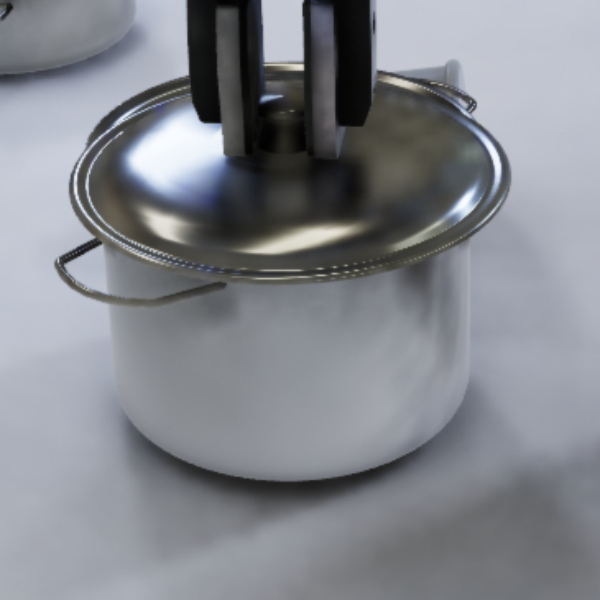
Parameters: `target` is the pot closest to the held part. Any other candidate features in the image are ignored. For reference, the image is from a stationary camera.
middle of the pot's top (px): [282, 142]
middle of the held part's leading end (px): [287, 173]
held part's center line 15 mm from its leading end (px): [285, 112]
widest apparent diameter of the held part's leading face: 441 px
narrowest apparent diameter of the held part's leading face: 201 px
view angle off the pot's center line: 64 degrees
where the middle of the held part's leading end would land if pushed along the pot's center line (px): [289, 207]

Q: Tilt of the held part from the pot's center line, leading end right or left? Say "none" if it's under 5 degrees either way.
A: none

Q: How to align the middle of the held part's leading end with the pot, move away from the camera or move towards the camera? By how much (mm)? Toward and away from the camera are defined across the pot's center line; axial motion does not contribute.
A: away, 32.7 mm

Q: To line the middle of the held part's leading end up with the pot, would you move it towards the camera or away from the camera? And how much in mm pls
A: away, 32.7 mm

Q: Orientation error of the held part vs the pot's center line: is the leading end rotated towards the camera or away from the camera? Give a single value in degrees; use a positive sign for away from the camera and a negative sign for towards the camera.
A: 0

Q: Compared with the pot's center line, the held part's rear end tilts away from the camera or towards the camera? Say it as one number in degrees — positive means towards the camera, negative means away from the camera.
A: 0
